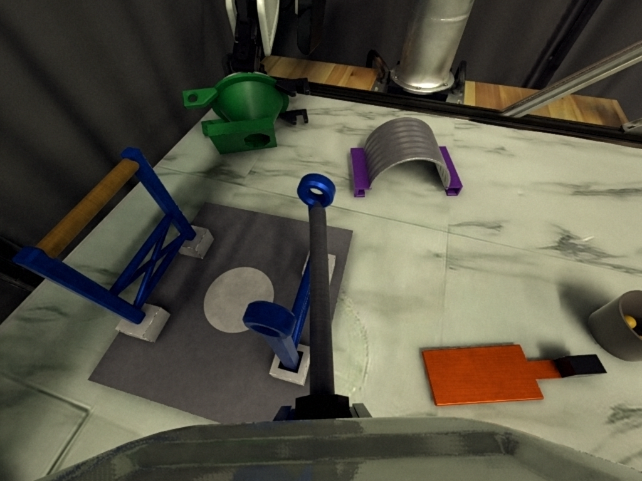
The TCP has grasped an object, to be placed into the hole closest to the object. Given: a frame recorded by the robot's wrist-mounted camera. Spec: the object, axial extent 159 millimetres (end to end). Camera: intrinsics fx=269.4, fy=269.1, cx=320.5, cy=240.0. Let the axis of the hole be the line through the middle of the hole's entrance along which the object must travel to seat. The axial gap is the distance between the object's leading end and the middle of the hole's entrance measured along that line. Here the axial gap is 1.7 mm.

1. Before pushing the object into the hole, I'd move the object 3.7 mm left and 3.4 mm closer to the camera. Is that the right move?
Not yet. Swing the object's rear end 15° left and 6° farther from the camera, pivoting on its leading end. Then make that move, and push it straight in.
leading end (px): (317, 203)
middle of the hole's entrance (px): (314, 197)
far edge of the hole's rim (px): (311, 204)
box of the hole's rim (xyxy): [303, 188, 325, 205]
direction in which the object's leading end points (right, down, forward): [-0.03, -0.81, 0.58]
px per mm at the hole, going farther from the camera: 0.9
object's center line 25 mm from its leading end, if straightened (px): (308, 229)
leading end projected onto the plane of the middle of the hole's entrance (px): (318, 201)
